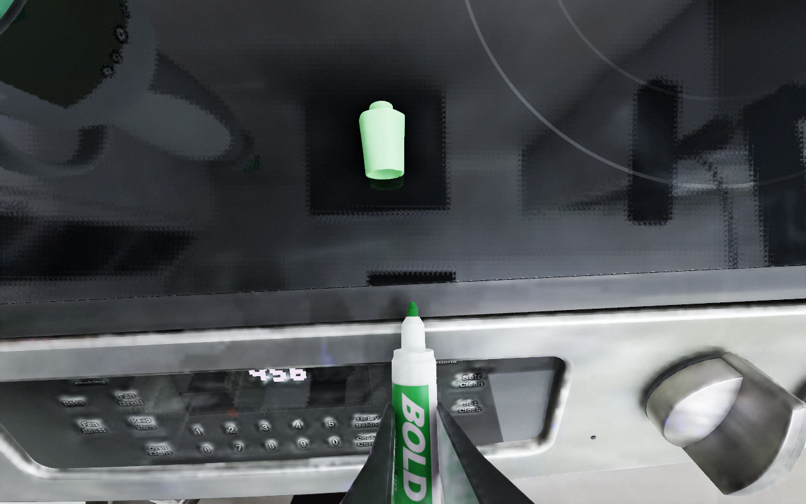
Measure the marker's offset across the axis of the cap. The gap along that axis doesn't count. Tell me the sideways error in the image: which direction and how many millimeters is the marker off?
Right, 8 mm
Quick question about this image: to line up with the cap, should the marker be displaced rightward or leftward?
It should be displaced leftward.
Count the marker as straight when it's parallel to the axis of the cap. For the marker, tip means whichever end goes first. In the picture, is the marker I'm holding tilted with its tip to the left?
No
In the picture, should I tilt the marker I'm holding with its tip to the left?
Yes
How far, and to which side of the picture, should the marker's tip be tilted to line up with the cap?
2° to the left
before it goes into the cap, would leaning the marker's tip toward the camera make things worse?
no
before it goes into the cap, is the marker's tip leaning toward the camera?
no
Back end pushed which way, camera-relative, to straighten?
Away from the camera.
